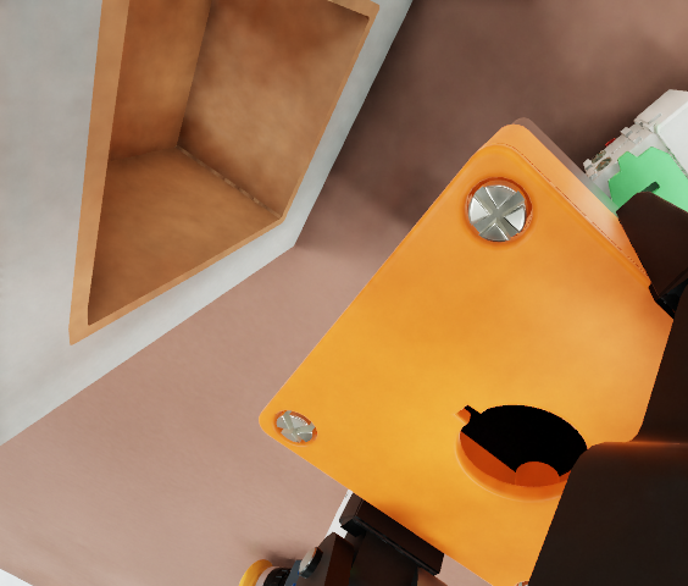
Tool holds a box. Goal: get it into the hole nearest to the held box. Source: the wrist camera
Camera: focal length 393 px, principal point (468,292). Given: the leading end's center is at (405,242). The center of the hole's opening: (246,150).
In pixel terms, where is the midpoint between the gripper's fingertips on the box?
(531,329)

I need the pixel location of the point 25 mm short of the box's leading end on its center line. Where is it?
(487,311)

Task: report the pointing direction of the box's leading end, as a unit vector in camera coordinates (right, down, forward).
[-0.75, -0.63, -0.19]

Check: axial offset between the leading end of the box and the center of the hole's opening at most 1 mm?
no

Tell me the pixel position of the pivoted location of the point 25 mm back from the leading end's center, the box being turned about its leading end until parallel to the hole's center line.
(493,304)

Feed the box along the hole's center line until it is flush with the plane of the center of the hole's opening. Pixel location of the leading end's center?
(239,123)

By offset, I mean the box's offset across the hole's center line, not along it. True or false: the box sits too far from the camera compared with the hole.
False

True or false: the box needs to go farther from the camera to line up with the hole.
True

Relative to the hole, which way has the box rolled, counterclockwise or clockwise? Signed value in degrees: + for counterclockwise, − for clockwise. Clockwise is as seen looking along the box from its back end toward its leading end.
-1.3

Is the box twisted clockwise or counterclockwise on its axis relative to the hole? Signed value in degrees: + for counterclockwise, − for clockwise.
-1.3

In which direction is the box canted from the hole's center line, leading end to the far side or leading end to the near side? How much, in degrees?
1.7° to the near side

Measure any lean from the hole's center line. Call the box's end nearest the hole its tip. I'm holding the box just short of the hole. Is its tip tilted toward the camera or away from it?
Toward the camera.

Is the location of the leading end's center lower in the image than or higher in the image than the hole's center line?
higher

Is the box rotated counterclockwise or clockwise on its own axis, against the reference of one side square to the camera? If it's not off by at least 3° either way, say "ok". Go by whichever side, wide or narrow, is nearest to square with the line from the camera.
counterclockwise

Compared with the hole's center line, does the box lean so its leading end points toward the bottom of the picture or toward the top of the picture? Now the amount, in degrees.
4.8° up
